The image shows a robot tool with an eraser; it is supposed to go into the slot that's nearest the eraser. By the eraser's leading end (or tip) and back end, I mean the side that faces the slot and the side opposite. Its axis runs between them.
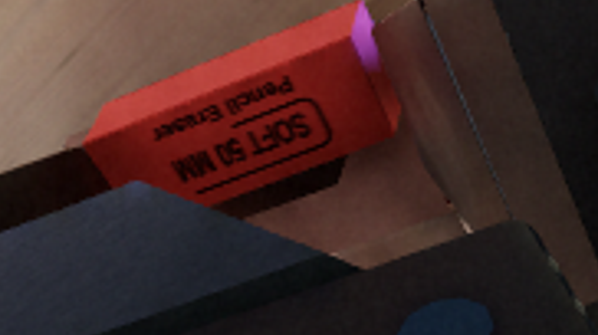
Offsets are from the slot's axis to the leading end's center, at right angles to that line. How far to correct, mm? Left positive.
11 mm
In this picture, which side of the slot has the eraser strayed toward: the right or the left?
It has strayed toward the right.
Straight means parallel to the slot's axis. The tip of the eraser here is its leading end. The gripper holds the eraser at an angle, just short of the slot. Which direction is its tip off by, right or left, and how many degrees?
Right, 3 degrees
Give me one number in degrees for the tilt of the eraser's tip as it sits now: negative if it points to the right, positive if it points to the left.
-3°
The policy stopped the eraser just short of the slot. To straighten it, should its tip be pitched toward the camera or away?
Its tip should be pitched toward the camera.
